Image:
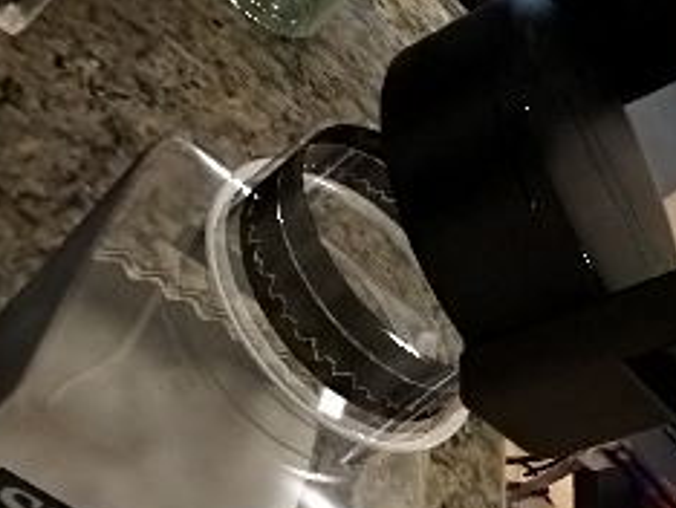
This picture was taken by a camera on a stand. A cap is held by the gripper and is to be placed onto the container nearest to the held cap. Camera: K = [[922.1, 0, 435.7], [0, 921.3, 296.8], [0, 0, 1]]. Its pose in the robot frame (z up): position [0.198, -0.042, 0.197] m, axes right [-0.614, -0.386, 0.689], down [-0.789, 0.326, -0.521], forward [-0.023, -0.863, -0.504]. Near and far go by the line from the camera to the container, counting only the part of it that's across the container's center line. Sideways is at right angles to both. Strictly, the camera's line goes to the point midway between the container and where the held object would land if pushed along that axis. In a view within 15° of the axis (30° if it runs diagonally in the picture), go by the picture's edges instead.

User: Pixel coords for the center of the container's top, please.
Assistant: (420, 242)
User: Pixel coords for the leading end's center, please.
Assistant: (489, 220)
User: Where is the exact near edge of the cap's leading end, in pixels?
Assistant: (423, 279)
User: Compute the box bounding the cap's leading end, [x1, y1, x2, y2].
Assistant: [377, 47, 576, 399]
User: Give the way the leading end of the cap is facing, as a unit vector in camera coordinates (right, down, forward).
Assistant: [-0.83, 0.34, 0.45]
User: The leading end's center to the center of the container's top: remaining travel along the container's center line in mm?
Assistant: 12.7 mm
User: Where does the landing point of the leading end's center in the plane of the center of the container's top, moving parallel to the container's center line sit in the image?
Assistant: (429, 267)
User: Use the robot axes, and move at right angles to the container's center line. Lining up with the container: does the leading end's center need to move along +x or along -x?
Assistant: +x
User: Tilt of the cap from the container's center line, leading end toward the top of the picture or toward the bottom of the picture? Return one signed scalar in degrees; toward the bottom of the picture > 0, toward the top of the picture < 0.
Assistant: -14
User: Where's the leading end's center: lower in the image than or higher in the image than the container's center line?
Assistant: Lower
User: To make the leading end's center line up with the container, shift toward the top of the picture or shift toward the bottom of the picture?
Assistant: Up
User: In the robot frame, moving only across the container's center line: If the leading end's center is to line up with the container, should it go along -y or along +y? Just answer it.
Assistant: -y
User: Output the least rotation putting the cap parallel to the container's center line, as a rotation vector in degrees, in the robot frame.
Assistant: [-2, 14, 0]
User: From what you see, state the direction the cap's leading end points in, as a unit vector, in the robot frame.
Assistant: [0.23, 0.04, -0.97]
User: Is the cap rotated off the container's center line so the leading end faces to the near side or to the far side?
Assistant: Near side
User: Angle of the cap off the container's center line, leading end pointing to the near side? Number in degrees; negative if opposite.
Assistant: 2
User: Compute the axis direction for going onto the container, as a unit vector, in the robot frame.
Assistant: [0.00, 0.00, -1.00]
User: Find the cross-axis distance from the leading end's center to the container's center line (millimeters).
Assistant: 4.6
